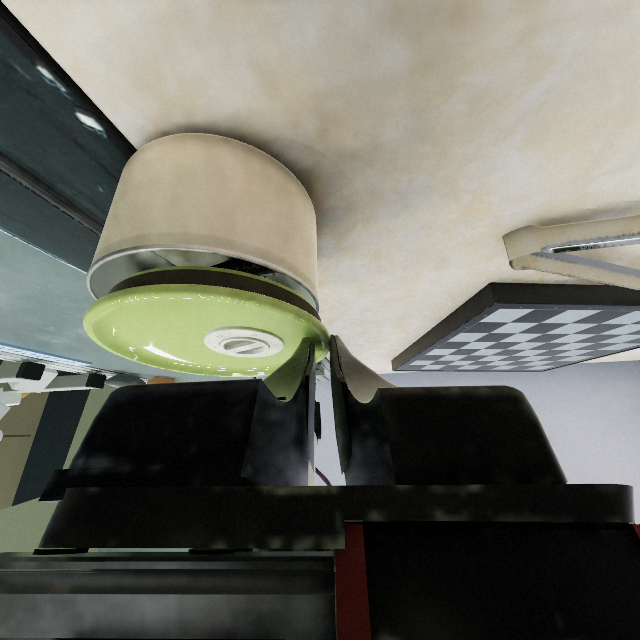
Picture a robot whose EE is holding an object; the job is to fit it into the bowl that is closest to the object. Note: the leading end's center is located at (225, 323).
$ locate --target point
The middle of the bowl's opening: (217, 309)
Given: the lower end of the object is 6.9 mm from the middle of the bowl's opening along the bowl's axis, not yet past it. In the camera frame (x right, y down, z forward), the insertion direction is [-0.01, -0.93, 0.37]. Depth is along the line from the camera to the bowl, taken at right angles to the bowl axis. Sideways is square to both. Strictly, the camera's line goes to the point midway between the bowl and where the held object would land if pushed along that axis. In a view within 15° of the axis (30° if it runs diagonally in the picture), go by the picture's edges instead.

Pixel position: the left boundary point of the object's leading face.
(113, 309)
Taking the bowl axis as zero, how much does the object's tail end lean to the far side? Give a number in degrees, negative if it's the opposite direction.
-4
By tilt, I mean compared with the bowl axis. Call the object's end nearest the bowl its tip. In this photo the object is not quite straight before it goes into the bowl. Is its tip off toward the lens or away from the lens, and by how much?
Away from the lens, 4°
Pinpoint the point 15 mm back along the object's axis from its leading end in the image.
(221, 348)
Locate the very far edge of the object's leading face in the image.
(220, 352)
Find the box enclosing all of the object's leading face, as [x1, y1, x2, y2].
[109, 265, 319, 353]
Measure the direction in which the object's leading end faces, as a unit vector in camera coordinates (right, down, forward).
[-0.03, -0.90, 0.43]
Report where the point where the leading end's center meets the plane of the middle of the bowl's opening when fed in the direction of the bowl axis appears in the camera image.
(226, 311)
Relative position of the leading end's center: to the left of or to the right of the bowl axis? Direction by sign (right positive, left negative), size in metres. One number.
0.005
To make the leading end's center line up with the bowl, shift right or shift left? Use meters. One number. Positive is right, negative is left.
-0.005
